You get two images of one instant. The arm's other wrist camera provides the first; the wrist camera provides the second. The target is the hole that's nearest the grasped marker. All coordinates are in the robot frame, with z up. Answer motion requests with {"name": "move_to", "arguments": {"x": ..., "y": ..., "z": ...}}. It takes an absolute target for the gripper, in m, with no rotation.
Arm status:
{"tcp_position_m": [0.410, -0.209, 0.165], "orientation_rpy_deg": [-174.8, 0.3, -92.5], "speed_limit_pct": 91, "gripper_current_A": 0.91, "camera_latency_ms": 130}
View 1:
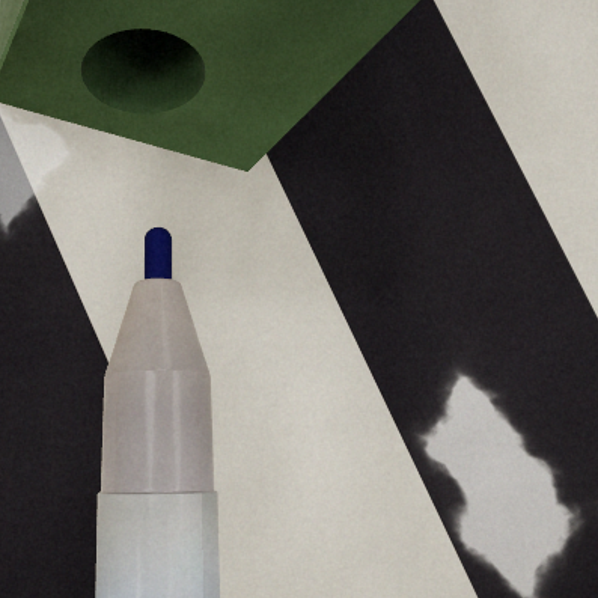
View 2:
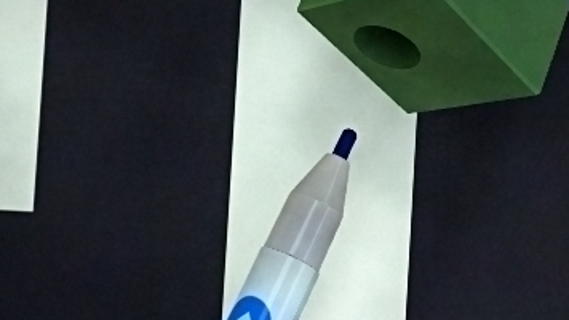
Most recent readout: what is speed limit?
91%
